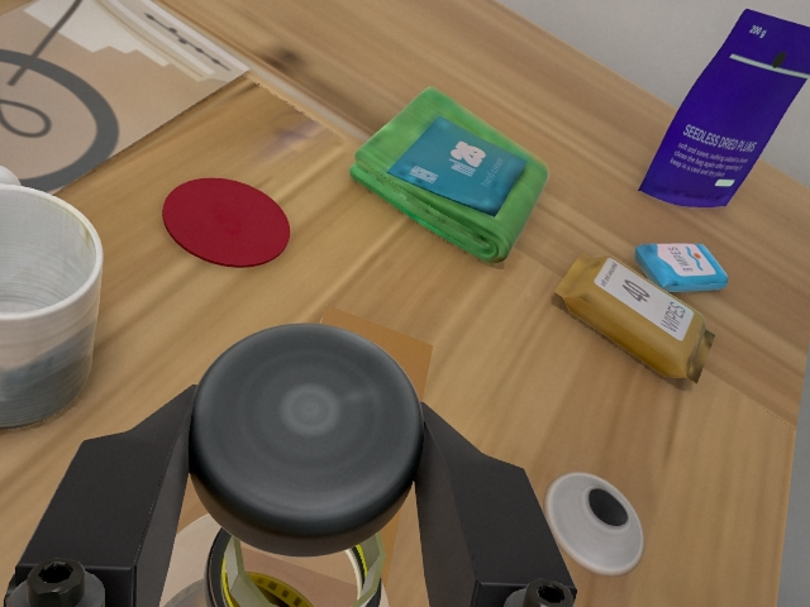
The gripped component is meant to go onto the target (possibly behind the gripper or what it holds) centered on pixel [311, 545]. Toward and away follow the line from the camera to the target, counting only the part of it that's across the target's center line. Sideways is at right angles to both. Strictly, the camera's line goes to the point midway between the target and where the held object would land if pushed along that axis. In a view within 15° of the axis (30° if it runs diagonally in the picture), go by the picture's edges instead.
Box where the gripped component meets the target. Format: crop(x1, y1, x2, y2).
crop(0, 127, 480, 607)
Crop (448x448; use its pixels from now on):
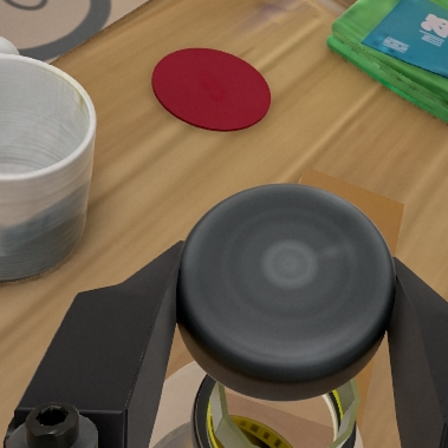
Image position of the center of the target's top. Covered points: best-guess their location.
(291, 390)
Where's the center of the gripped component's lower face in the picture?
(284, 298)
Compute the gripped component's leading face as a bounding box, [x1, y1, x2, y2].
[175, 210, 388, 402]
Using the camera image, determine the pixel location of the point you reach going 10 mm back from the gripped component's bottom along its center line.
(288, 273)
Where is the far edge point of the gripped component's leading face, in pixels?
(327, 219)
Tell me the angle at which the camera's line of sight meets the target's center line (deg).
29°
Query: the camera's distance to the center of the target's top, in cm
18.3 cm
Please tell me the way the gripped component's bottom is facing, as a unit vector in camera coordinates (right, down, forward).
[-0.17, 0.61, 0.78]
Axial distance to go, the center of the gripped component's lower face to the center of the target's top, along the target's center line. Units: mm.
42.5 mm
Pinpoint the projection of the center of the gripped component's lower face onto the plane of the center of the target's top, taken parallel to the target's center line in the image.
(238, 394)
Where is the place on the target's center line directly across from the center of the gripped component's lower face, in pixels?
(346, 296)
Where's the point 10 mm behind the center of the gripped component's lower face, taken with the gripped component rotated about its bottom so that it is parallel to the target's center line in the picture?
(298, 269)
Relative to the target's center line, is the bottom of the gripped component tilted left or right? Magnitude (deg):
Right, 7°
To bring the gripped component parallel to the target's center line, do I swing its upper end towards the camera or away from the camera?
Away
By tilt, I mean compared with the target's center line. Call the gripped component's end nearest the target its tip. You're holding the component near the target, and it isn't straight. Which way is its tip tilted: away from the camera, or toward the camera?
away
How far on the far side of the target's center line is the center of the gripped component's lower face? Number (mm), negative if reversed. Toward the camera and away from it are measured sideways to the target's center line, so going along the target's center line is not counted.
-7.4
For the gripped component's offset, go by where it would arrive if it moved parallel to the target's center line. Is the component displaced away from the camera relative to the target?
No
